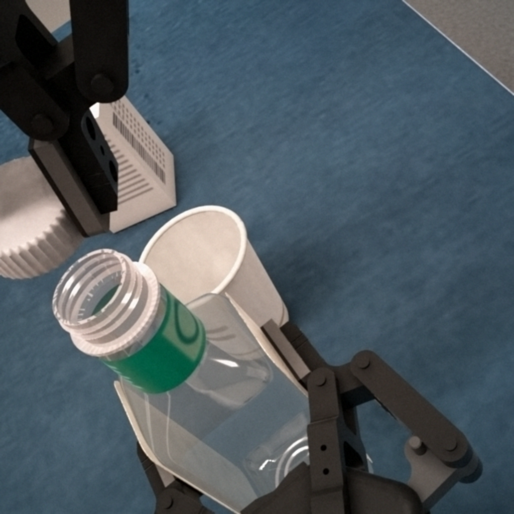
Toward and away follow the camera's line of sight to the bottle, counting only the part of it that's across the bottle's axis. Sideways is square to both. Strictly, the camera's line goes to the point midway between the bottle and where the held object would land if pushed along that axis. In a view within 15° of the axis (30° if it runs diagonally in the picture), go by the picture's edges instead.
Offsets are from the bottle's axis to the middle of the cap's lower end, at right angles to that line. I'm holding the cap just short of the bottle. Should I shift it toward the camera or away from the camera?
I should shift it away from the camera.
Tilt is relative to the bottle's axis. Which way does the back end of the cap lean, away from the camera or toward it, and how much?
Toward the camera, 13 degrees.
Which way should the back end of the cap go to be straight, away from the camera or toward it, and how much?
Away from the camera, 13 degrees.
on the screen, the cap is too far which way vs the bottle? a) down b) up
b
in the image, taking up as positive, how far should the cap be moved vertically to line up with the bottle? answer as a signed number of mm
-3.2 mm
